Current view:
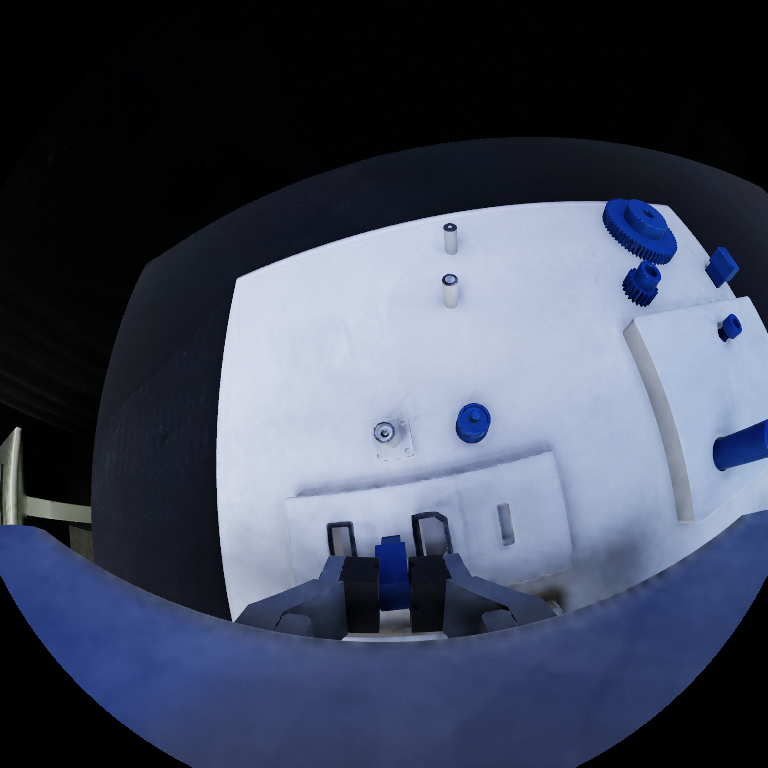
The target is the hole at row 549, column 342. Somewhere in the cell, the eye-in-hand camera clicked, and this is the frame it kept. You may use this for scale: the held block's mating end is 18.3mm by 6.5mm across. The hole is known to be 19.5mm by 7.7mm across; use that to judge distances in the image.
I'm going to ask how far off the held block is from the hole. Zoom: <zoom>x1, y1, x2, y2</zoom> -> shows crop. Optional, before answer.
<zoom>290, 400, 530, 640</zoom>
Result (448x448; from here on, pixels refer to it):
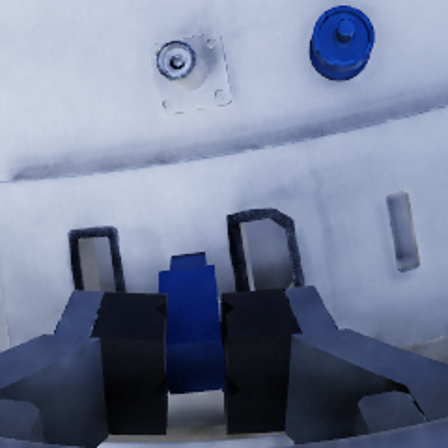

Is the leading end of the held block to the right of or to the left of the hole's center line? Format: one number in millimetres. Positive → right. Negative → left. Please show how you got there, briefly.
Leading end at (194,295), hole at (98,279)
Gap along the axis ≈ 10.8 mm
Pushed straight in, it lands at (204,285)
Its miss has a component of 106.5 px right
Scale that way ≈ 4.54 px/mm
Offset = 106.5 / 4.54 = 23.5 mm
Answer: 23.5

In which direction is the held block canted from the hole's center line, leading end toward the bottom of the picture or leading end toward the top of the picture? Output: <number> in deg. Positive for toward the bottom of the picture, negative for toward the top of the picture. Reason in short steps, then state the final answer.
Leading end at (194,295)
20 mm back along its center line: (195,347)
If it were straight, that would be at (171,320)
The difference has a component of 27.2 px toward the bottom of the picture
At about 5.71 px/mm, that's 27.2 / 5.71 = 4.8 mm
Its tail end leans asin(4.8 / 20) = 14° that way, so its leading end points toward the top of the picture
Answer: -14

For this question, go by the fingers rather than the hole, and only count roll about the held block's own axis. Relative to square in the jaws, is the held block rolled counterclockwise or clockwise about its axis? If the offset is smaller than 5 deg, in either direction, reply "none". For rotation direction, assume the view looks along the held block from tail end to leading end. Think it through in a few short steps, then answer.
Across its leading end, its midline runs from (177,297) to (211,293)
Square in the fingers, that would run from (177,295) to (211,295)
So it's rolled about 7° counterclockwise
Answer: counterclockwise

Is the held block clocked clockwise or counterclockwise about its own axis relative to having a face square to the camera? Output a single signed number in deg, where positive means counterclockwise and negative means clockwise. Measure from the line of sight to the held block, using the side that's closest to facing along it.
7

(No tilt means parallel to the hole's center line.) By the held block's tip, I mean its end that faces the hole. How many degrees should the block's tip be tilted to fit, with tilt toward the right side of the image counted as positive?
11°
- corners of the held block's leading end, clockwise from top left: (170,255), (205,251), (217,332), (184,336)
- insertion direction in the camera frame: [0.22, 0.36, 0.91]
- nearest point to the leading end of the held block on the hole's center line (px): (79,287)
